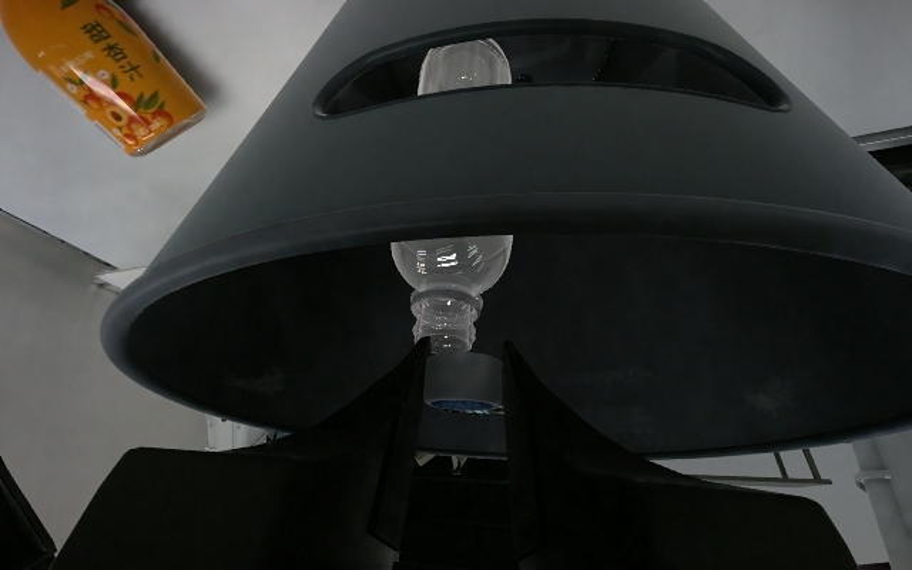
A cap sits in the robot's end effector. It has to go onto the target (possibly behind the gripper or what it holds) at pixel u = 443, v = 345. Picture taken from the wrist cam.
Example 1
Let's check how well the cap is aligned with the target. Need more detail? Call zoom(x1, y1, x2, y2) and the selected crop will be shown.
zoom(390, 260, 570, 440)
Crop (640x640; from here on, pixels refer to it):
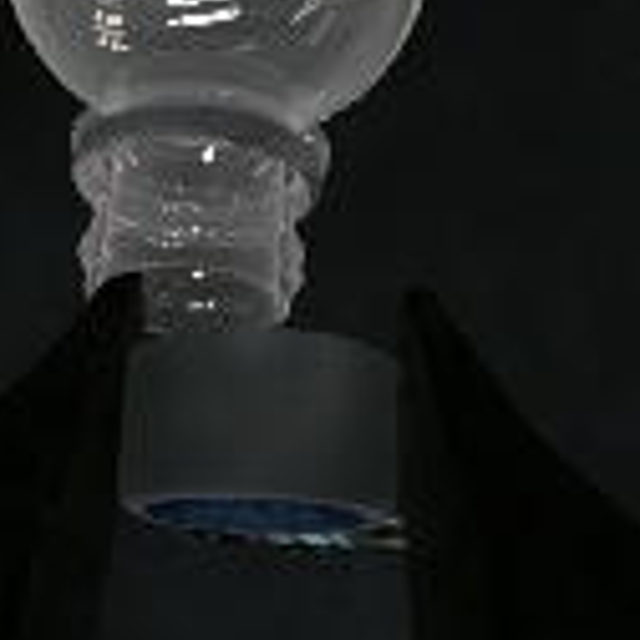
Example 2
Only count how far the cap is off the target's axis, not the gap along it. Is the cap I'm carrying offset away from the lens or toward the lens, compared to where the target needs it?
It's offset toward the lens.
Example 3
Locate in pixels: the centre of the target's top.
(187, 304)
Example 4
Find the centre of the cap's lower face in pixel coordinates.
(261, 366)
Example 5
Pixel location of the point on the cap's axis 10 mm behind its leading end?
(258, 455)
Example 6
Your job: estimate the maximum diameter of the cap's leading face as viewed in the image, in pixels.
274
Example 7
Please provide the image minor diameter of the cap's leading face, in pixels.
71
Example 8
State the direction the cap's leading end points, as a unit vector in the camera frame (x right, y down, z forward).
[0.05, -0.89, 0.46]
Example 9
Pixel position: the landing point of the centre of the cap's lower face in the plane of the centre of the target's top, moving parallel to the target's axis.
(264, 298)
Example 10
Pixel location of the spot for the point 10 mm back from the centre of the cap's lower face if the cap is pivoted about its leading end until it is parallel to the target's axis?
(258, 454)
